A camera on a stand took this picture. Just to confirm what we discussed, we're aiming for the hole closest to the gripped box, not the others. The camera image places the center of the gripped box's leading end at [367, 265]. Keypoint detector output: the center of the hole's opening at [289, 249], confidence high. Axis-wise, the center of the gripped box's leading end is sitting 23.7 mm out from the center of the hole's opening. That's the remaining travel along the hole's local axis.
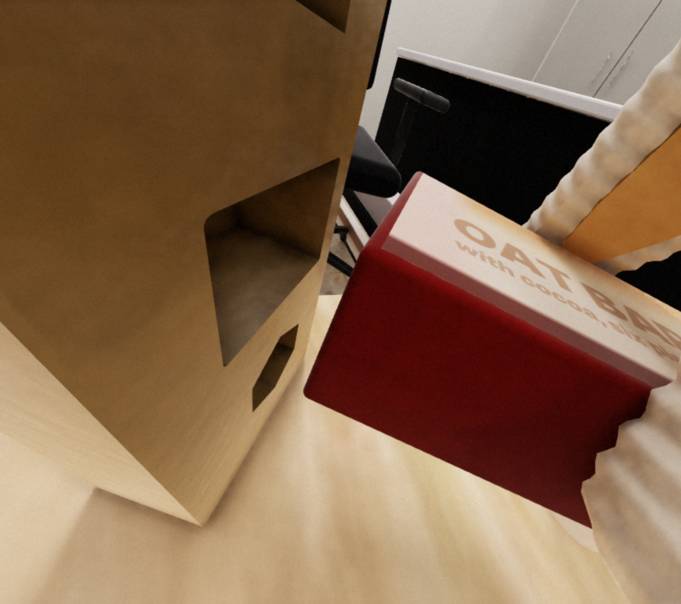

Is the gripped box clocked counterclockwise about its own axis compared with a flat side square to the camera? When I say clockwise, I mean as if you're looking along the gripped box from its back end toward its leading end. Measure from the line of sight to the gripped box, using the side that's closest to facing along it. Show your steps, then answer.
Across its leading end, its midline runs from [344, 315] to [400, 191]
Square to the camera, that would run from [333, 333] to [402, 193]
So it's rolled about 32° counterclockwise
=> yes
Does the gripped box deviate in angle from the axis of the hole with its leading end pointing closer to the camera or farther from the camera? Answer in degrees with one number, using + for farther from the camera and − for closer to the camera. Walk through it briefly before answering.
Leading end at [367, 265]
50 mm back along its center line: [524, 345]
If it were straight, that would be at [532, 336]
The difference has a component of 2.5 px farther from the camera
At about 2.27 px/mm, that's 2.5 / 2.27 = 1.1 mm
Its back end leans asin(1.1 / 50) = 1° that way, so its leading end points closer to the camera
=> -1
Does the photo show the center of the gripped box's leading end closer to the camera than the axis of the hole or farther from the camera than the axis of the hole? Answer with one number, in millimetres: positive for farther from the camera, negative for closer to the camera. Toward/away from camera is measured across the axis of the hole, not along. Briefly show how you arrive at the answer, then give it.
Leading end at [367, 265], hole at [289, 249]
Gap along the axis ≈ 23.7 mm
Pushed straight in, it lands at [285, 230]
Its miss has a component of 10.8 px closer to the camera
Scale that way ≈ 1.39 px/mm
Offset = 10.8 / 1.39 = 7.8 mm
=> -7.8
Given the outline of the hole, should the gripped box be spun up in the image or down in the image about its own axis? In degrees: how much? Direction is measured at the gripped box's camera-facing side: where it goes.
down, 1°
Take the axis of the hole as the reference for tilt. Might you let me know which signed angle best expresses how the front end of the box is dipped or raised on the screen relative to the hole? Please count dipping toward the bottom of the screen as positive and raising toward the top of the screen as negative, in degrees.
-4°
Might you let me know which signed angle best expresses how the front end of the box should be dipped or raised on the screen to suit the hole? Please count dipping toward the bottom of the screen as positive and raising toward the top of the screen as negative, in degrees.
+4°
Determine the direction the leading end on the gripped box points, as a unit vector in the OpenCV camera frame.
[-0.89, -0.44, -0.06]
